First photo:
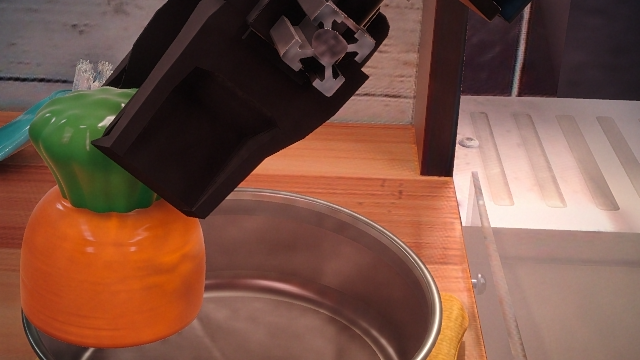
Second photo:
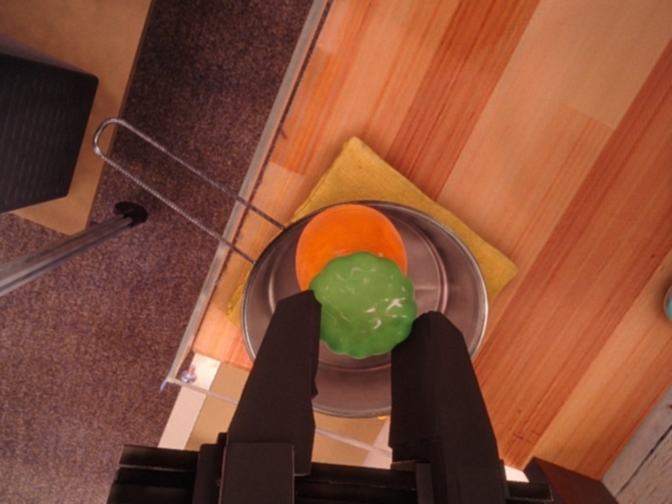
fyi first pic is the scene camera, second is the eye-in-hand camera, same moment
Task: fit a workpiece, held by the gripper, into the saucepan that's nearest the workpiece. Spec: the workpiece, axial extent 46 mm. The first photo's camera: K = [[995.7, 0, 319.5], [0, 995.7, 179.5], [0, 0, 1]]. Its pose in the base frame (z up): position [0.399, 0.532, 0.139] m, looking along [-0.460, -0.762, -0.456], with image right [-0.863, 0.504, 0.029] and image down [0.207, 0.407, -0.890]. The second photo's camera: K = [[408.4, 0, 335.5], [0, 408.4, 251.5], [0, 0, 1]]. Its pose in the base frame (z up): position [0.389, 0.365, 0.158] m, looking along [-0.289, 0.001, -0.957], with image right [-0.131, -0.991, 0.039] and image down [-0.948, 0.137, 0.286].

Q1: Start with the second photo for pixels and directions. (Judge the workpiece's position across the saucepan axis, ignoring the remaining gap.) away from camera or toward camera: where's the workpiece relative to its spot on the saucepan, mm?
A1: toward camera, 30.6 mm
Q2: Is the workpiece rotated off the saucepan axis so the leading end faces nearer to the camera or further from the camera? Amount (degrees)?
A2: 5 deg nearer
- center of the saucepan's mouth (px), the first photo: x=236, y=287
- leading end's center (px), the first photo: x=113, y=300
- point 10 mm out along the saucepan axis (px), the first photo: x=236, y=250
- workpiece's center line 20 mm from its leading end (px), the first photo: x=115, y=215
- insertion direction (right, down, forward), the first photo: [-0.03, 0.89, 0.46]
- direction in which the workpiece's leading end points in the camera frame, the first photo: [-0.11, 0.90, 0.41]
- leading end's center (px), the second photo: x=349, y=254
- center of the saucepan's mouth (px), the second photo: x=365, y=320
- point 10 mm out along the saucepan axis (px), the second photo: x=367, y=332
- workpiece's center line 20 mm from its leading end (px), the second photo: x=354, y=279
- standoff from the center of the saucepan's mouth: 7.9 mm
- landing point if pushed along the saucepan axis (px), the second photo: x=347, y=248
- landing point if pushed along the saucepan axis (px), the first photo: x=115, y=330
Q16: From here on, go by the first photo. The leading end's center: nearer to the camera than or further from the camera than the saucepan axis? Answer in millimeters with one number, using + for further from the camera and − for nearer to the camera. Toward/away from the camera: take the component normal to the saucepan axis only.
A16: -14.1
